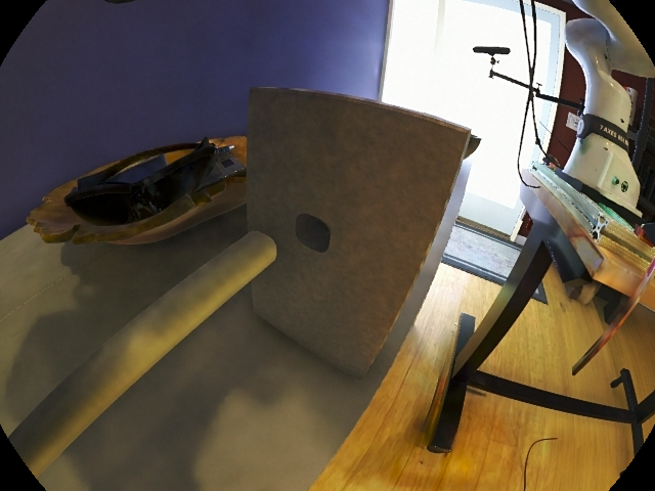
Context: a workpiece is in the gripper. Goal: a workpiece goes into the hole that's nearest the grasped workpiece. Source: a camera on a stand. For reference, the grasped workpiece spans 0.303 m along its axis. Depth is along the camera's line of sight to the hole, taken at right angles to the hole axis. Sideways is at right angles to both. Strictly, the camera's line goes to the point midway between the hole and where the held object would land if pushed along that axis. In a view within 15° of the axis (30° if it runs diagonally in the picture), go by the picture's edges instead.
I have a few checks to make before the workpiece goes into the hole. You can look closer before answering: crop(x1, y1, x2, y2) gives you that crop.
crop(130, 100, 340, 310)
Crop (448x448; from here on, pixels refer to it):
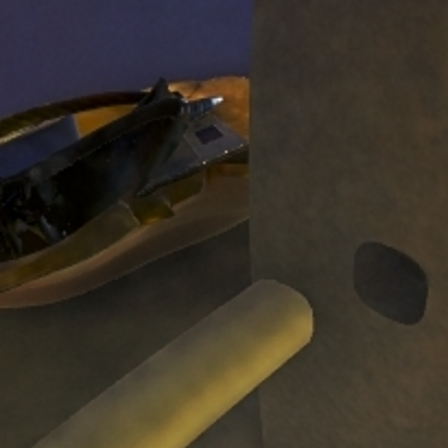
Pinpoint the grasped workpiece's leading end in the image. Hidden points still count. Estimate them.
(288, 307)
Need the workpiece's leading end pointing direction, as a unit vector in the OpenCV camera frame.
[0.50, -0.50, 0.71]
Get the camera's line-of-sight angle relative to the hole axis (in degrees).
45
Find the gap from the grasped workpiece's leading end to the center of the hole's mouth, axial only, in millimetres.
12.7
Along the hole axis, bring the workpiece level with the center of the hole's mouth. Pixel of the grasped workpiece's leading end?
(344, 273)
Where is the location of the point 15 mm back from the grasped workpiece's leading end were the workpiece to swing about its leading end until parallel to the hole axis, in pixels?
(208, 357)
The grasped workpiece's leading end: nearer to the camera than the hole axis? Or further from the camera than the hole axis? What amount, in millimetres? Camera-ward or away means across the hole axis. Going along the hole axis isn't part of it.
7.1 mm further
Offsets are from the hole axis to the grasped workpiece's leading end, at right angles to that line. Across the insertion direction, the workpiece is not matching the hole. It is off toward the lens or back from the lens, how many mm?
Back from the lens, 7.1 mm.
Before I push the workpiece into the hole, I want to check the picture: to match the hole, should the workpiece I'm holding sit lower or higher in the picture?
lower
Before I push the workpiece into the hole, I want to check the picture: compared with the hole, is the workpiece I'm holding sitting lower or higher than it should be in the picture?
higher
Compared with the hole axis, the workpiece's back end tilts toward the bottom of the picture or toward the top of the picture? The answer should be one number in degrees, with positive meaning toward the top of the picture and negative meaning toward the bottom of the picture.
-5
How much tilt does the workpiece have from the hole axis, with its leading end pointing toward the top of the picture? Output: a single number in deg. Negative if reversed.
5
